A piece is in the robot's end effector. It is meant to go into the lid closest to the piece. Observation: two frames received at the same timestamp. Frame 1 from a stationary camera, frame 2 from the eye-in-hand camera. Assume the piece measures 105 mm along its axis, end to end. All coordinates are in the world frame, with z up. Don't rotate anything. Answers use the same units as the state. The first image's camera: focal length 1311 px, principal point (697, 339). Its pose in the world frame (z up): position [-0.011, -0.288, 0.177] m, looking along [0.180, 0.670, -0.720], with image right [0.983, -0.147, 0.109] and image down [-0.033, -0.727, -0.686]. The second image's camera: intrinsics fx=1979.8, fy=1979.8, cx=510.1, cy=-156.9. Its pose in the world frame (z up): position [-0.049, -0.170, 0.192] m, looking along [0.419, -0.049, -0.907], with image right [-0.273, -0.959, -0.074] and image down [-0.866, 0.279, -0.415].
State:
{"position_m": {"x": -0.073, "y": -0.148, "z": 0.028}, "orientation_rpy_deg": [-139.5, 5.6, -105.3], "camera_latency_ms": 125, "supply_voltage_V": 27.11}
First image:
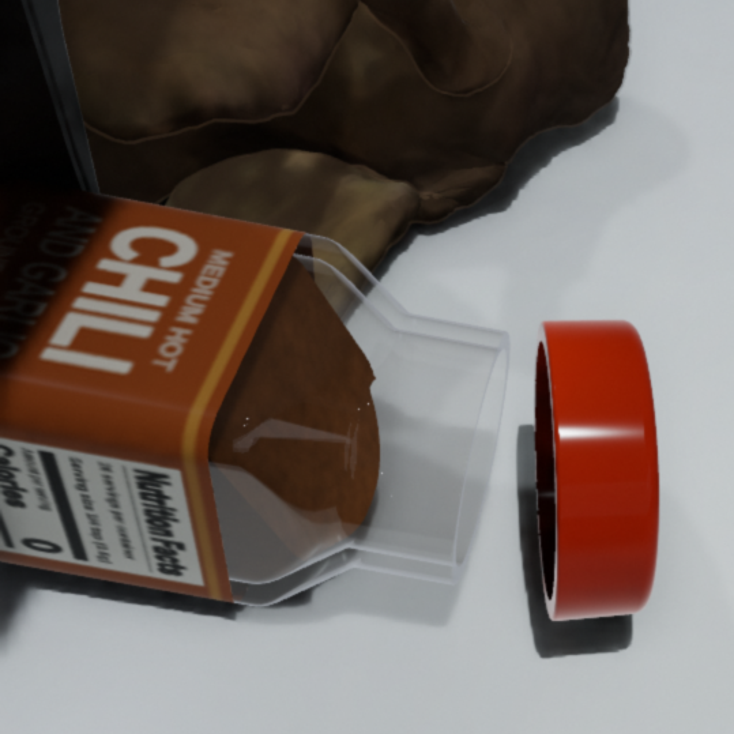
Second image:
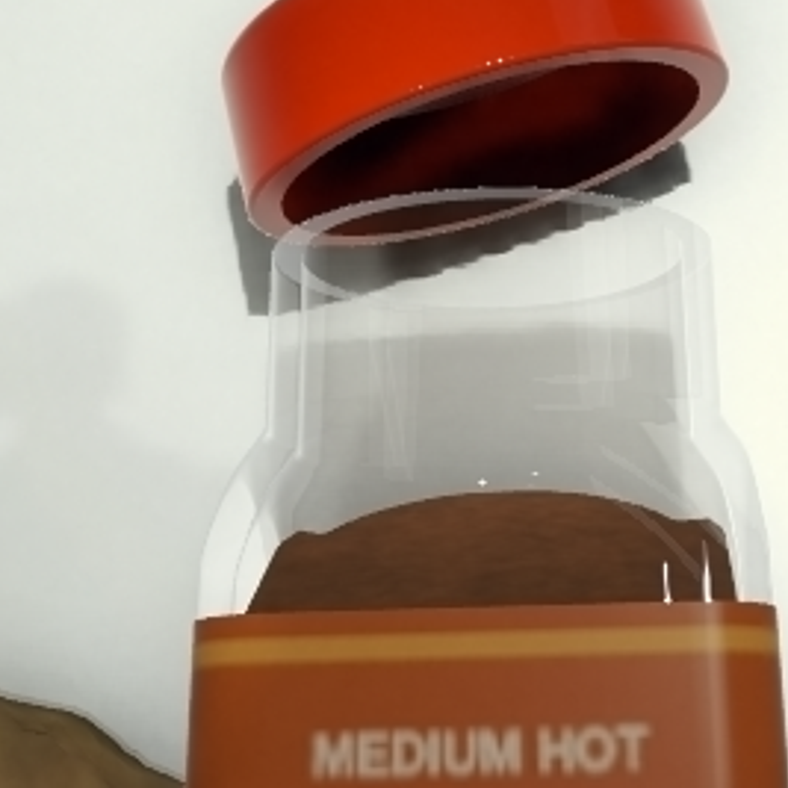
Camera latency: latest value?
125 ms

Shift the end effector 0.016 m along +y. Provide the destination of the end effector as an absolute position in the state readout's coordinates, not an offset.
{"x": -0.073, "y": -0.132, "z": 0.028}

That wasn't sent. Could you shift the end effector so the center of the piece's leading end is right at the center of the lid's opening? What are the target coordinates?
{"x": -0.064, "y": -0.150, "z": 0.028}
